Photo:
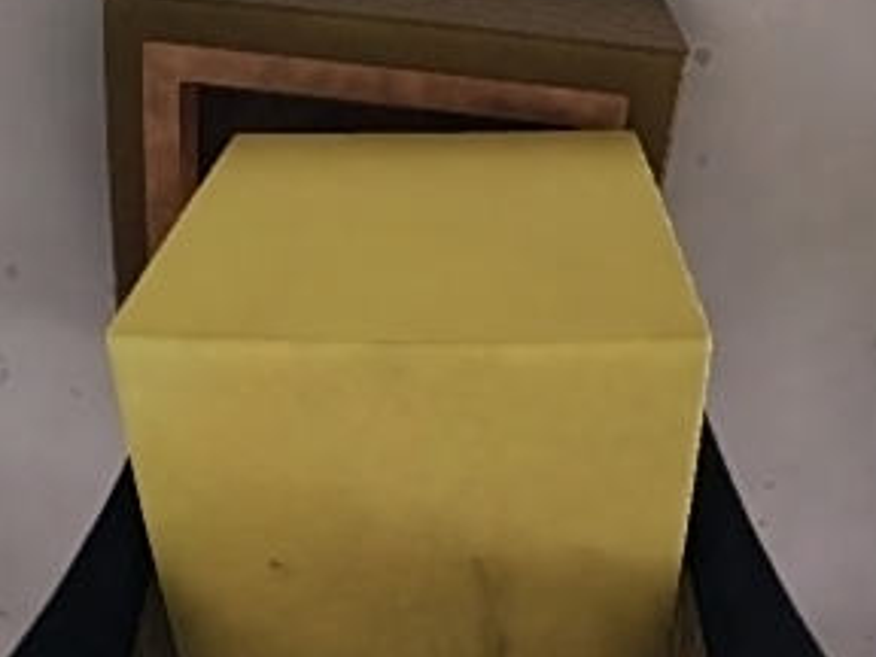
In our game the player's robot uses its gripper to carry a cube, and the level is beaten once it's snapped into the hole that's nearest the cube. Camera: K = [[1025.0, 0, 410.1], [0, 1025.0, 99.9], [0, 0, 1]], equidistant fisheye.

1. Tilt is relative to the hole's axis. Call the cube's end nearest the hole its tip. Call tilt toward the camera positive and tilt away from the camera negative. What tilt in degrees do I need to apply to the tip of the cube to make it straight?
+5°
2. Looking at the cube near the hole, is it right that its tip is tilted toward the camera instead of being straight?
No
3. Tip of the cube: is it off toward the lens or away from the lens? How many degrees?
Away from the lens, 5°
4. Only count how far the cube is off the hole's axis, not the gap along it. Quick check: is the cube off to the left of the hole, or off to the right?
It's off to the right.
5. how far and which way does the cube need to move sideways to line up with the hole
12 mm left
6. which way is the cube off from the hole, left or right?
right
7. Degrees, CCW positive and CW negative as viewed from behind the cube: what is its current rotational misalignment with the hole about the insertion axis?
7°
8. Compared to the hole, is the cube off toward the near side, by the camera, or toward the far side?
Toward the far side, 2 mm.
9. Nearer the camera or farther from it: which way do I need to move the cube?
Nearer the camera.
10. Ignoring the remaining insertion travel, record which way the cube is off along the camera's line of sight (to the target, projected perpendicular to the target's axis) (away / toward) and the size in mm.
Away, 2 mm
